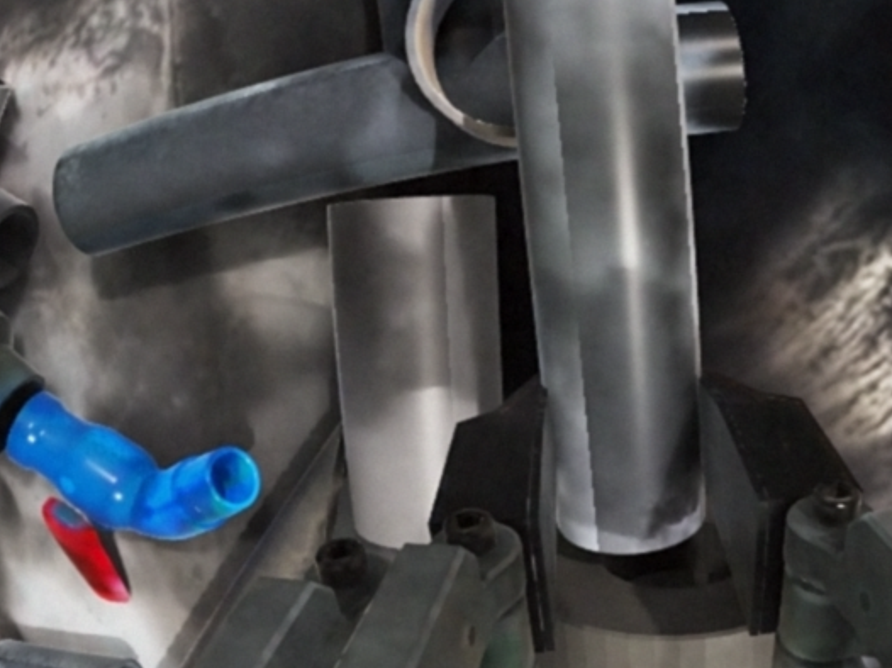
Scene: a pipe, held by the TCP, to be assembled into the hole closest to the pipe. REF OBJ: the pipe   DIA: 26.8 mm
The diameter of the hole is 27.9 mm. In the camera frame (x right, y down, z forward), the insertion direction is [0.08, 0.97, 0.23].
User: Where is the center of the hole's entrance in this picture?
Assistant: (677, 551)
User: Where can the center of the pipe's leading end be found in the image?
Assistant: (631, 517)
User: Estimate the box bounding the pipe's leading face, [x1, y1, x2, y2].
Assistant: [557, 485, 704, 554]
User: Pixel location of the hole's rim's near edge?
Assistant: (681, 588)
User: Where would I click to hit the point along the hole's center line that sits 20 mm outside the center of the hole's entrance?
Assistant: (672, 447)
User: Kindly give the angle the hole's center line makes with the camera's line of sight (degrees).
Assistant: 64
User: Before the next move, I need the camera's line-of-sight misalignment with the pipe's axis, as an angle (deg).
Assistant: 62
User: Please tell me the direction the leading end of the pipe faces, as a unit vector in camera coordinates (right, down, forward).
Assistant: [0.09, 0.94, 0.32]
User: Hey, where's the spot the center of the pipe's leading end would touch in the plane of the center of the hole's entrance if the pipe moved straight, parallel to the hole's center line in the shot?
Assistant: (633, 549)
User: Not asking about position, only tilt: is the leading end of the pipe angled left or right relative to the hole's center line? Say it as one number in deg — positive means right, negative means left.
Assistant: 0
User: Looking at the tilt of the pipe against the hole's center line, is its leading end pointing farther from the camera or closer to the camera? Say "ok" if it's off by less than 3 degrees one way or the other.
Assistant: farther
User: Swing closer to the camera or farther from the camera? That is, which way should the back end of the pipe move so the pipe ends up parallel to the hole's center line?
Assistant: farther
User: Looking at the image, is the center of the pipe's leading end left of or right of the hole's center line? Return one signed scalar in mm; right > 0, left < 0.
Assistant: -8.1
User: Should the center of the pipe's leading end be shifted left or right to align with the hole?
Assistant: right
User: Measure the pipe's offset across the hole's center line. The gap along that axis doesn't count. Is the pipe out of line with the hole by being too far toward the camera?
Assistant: No
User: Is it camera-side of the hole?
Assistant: No.
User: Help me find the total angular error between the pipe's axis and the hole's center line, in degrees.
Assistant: 5
